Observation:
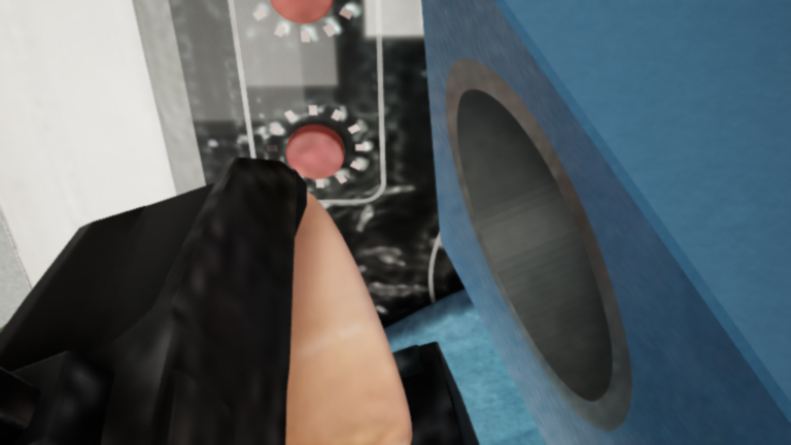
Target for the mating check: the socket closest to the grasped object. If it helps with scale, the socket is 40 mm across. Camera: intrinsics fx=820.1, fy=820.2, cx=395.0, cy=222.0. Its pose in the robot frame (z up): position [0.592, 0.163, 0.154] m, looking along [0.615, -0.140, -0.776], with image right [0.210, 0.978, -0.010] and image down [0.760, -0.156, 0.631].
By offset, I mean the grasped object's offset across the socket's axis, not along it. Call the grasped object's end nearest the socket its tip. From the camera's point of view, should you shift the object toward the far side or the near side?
The near side

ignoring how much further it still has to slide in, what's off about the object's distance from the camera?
it's too far

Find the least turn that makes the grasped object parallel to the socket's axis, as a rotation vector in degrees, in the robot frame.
[5, 1, 3]

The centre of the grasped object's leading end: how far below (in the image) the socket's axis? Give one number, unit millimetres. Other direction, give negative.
0.4

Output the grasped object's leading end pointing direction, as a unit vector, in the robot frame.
[0.06, 0.91, -0.41]

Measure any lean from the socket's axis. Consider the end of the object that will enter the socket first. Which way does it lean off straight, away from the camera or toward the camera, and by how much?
Away from the camera, 6°

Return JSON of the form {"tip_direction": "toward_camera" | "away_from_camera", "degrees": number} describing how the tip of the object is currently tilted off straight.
{"tip_direction": "away_from_camera", "degrees": 6}

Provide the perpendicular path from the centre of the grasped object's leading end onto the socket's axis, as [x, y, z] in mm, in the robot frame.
[-9.5, 3.2, 8.9]

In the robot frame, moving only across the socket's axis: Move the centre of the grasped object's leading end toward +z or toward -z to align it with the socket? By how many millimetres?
+z, 8.9 mm
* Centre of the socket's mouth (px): [525, 245]
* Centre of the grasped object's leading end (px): [359, 316]
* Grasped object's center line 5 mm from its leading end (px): [325, 330]
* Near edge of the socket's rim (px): [576, 224]
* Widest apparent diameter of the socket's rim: 336 px
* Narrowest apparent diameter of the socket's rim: 91 px
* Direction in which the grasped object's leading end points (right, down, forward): [0.90, -0.36, 0.23]
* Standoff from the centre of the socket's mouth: 21.2 mm
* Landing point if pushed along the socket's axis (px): [502, 258]
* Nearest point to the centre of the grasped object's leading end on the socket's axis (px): [364, 311]
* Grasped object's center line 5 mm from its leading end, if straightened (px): [325, 330]
